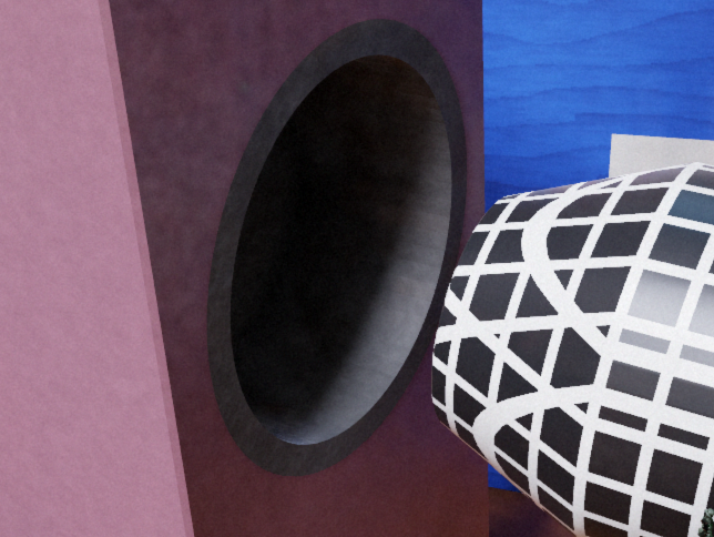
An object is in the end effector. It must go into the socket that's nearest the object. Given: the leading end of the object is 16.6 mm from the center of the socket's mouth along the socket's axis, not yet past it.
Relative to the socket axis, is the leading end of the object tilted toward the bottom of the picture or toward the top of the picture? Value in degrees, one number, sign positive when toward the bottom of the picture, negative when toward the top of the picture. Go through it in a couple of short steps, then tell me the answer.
Leading end at (479, 311)
20 mm back along its center line: (675, 365)
If it were straight, that would be at (670, 361)
The difference has a component of 2.6 px toward the bottom of the picture
At about 10.45 px/mm, that's 2.6 / 10.45 = 0.2 mm
Its back end leans asin(0.2 / 20) = 1° that way, so its leading end points toward the top of the picture
Final answer: -1
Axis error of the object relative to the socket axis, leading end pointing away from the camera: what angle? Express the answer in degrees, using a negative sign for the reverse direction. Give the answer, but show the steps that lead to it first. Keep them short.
Leading end at (479, 311)
20 mm back along its center line: (675, 365)
If it were straight, that would be at (670, 361)
The difference has a component of 8.5 px further from the camera
At about 3.18 px/mm, that's 8.5 / 3.18 = 2.7 mm
Its back end leans asin(2.7 / 20) = 8° that way, so its leading end points nearer to the camera
Final answer: -8
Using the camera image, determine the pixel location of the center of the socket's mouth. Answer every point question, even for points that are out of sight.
(352, 255)
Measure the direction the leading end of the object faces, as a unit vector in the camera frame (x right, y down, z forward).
[-0.82, -0.26, 0.50]
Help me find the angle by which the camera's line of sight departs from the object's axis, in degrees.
73
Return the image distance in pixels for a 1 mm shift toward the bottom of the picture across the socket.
8.9
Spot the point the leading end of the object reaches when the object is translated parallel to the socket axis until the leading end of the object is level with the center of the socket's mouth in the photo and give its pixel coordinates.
(345, 276)
